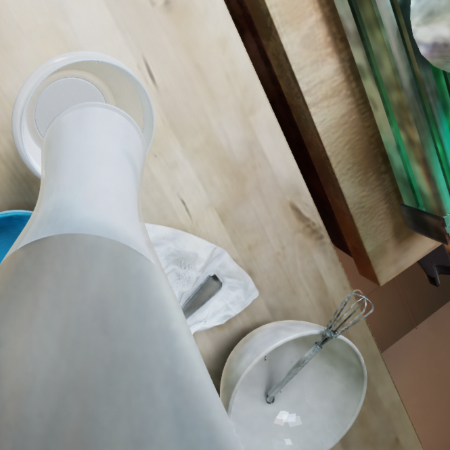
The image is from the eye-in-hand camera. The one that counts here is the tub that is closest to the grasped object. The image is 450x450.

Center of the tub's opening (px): (90, 128)
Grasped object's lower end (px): (93, 152)
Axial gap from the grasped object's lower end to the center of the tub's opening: 11.1 mm
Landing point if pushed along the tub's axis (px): (89, 148)
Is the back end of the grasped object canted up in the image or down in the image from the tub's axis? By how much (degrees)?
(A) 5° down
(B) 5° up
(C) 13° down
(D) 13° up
A
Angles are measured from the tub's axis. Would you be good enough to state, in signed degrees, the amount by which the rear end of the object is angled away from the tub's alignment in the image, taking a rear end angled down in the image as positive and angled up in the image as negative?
+5°
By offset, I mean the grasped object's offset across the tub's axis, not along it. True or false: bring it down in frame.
False
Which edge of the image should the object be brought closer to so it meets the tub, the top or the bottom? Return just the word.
top
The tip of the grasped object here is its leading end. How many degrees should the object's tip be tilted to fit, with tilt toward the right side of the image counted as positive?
-15°
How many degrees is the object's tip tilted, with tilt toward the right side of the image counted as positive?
15°
